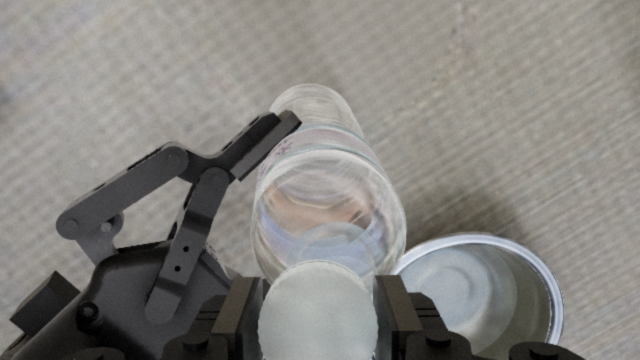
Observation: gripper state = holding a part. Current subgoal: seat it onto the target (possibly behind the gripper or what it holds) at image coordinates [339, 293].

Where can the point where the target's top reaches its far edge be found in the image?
(344, 330)
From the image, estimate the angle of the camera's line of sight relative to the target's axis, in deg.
30 degrees
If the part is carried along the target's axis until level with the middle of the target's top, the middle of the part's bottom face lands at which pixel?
(315, 292)
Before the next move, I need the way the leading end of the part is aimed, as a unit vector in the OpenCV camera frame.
[0.02, 0.02, 1.00]
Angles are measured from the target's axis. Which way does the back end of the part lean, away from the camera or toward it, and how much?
Toward the camera, 20 degrees.
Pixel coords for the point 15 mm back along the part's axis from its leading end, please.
(317, 329)
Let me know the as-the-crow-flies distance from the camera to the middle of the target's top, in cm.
17.4 cm
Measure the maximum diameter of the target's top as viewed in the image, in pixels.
85 px
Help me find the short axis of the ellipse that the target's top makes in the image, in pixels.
74 px
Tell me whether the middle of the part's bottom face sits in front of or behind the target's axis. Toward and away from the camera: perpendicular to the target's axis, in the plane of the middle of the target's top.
in front
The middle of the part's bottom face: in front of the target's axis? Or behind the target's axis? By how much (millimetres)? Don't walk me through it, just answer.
in front, 1.7 mm
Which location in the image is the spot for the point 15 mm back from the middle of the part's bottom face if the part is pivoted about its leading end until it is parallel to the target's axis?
(321, 349)
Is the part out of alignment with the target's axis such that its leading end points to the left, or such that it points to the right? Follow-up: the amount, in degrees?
right, 2 degrees
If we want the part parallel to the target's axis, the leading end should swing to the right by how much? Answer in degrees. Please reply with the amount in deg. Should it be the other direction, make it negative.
-2
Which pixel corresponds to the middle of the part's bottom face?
(318, 316)
